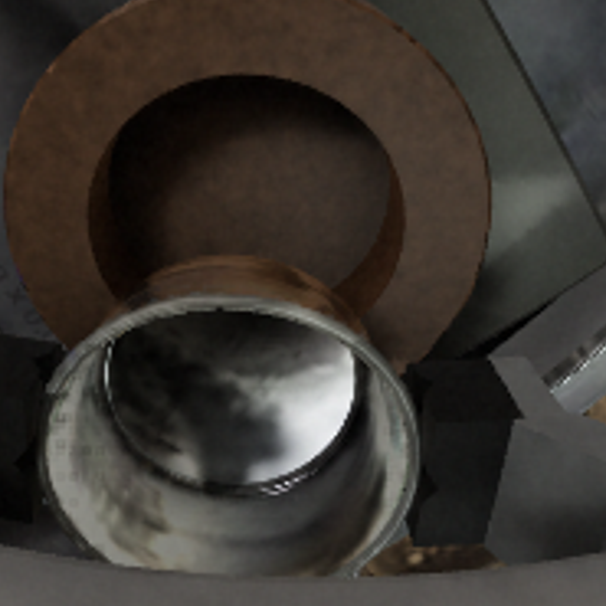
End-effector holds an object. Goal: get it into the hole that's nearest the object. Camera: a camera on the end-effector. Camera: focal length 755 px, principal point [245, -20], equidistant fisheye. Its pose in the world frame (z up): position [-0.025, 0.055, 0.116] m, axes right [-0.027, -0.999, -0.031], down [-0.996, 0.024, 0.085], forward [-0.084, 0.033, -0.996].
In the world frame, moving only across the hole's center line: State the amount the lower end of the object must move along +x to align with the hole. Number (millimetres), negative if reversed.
21.2

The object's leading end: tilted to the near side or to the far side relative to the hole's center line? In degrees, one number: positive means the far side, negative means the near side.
10

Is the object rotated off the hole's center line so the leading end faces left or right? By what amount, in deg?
0°

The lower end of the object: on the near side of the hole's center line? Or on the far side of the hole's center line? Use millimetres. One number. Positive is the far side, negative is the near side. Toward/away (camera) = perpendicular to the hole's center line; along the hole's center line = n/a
21.3

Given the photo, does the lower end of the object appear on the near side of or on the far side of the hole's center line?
Far side

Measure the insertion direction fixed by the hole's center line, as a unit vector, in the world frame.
[0.00, 0.00, -1.00]

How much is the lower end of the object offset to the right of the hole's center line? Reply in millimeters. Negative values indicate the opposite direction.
0.0

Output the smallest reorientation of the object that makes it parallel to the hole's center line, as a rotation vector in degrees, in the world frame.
[-1, -10, 0]
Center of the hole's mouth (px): [245, 229]
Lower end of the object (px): [232, 383]
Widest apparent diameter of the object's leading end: 283 px
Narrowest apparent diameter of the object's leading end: 243 px
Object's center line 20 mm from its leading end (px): [226, 456]
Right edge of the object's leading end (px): [373, 389]
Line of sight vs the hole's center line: 24°
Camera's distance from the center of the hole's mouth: 10.2 cm
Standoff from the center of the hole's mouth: 5.8 mm
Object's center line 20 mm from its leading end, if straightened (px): [224, 478]
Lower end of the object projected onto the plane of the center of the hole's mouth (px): [234, 360]
